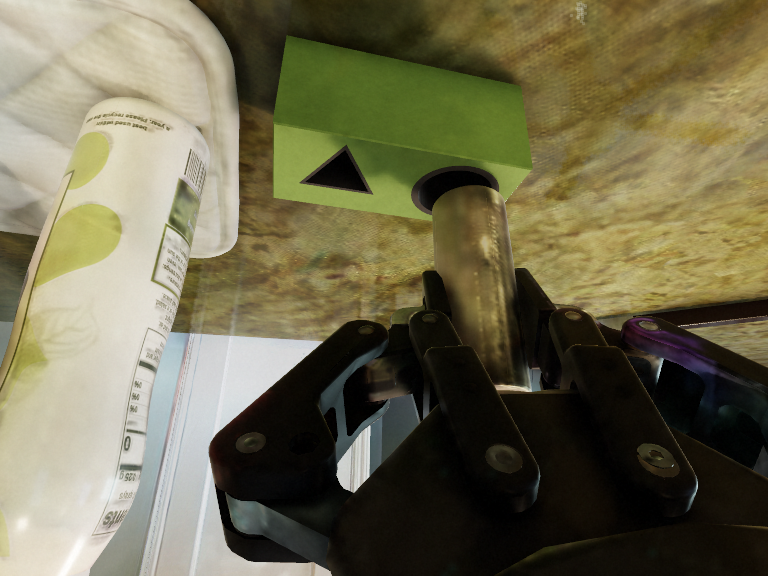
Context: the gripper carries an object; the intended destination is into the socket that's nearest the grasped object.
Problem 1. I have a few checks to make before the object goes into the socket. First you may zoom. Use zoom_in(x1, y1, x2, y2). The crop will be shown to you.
zoom_in(300, 90, 650, 440)
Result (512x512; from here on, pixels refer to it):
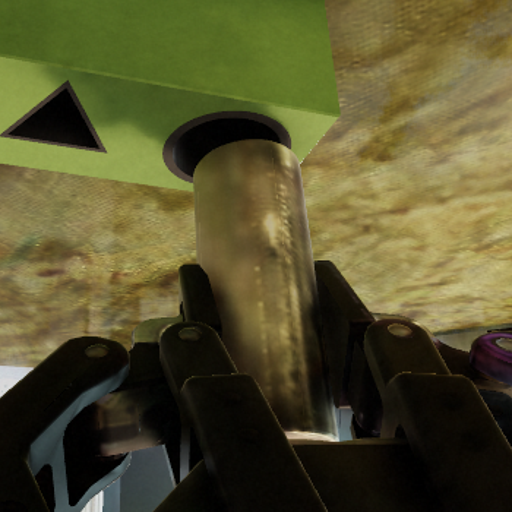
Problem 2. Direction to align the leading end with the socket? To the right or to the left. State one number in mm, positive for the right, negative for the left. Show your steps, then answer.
Leading end at (245, 173), socket at (226, 152)
Gap along the axis ≈ 7.8 mm
Pushed straight in, it lands at (244, 150)
Its miss has a component of 18.2 px to the right
Scale that way ≈ 3.52 px/mm
Offset = 18.2 / 3.52 = 5.2 mm
=> -5.2
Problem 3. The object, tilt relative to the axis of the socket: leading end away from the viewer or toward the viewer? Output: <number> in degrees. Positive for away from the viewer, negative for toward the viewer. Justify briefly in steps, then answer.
If it were straight, the object would be seen about 56° from end-on
It's seen about 52° from end-on
Its tail end leans 56 - 52 = 4° toward the viewer, so its leading end points away from the viewer
=> 4
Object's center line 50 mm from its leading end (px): (261, 334)
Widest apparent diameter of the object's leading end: 107 px
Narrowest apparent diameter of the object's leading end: 65 px
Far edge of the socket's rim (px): (228, 181)
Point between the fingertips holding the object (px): (251, 298)
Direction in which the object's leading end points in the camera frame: [0.01, -0.88, 0.47]
